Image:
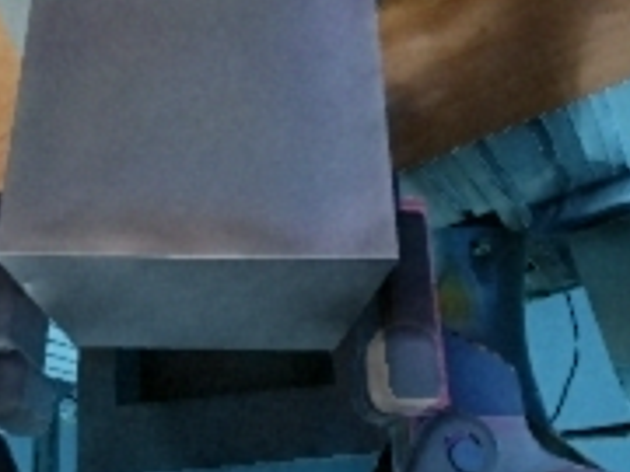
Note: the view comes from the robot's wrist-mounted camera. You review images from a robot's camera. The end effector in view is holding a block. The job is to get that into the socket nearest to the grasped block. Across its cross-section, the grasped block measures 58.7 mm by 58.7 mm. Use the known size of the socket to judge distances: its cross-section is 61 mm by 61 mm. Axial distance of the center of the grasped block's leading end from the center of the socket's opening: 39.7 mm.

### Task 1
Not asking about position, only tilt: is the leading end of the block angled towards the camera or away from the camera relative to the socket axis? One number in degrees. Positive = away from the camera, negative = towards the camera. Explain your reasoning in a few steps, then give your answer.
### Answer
If it were straight, the block would be seen about 29° from end-on
It's seen about 23° from end-on
Its rear end leans 29 - 23 = 6° towards the camera, so its leading end points away from the camera
So: 6
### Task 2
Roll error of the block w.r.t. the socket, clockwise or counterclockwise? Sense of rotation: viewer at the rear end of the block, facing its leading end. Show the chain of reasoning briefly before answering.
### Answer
Across its leading end, its midline runs from (85, 228) to (328, 231)
Matched to the socket, that would run from (85, 239) to (327, 219)
So it's rolled about 6° clockwise
So: Clockwise
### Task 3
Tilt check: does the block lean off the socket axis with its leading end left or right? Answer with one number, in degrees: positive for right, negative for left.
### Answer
-4
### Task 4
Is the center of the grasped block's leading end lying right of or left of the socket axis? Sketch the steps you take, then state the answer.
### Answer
Leading end at (206, 229), socket at (215, 292)
Gap along the axis ≈ 39.7 mm
Pushed straight in, it lands at (222, 292)
Its miss has a component of 6.6 px right
Scale that way ≈ 3.39 px/mm
Offset = 6.6 / 3.39 = 1.9 mm
So: Right
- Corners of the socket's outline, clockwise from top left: (113, 215), (304, 192), (336, 384), (115, 406)
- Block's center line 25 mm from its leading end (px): (203, 182)
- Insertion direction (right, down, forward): [0.12, 0.45, 0.89]
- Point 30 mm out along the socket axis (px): (203, 248)
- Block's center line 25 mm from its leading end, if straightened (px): (192, 173)
